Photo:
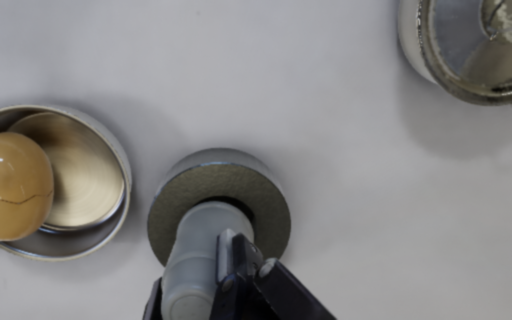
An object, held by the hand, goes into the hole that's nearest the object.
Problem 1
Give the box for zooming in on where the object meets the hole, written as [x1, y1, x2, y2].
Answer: [100, 120, 300, 320]
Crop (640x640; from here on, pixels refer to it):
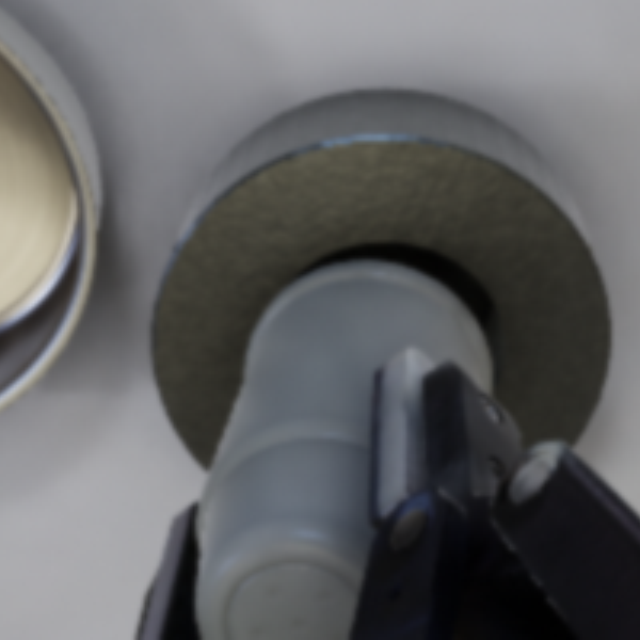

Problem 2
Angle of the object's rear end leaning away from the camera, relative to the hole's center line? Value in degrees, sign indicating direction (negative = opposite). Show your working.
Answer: If it were straight, the object would be seen about 30° from end-on
It's seen about 28° from end-on
Its rear end leans 30 - 28 = 2° nearer to the camera, so its leading end points further from the camera
Answer: -2

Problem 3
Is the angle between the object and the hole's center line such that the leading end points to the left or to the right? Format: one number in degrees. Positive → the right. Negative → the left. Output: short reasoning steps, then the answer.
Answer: Leading end at (370, 370)
50 mm back along its center line: (326, 527)
If it were straight, that would be at (363, 543)
The difference has a component of 37.7 px to the left
At about 6.75 px/mm, that's 37.7 / 6.75 = 5.6 mm
Its rear end leans asin(5.6 / 50) = 6° that way, so its leading end points to the right
Answer: 6
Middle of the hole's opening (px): (384, 351)
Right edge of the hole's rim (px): (504, 353)
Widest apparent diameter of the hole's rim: 241 px
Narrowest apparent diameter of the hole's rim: 211 px
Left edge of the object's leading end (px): (250, 363)
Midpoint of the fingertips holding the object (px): (335, 461)
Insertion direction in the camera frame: [-0.08, -0.33, 0.94]
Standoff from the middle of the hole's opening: 6.9 mm
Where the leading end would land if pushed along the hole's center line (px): (371, 352)
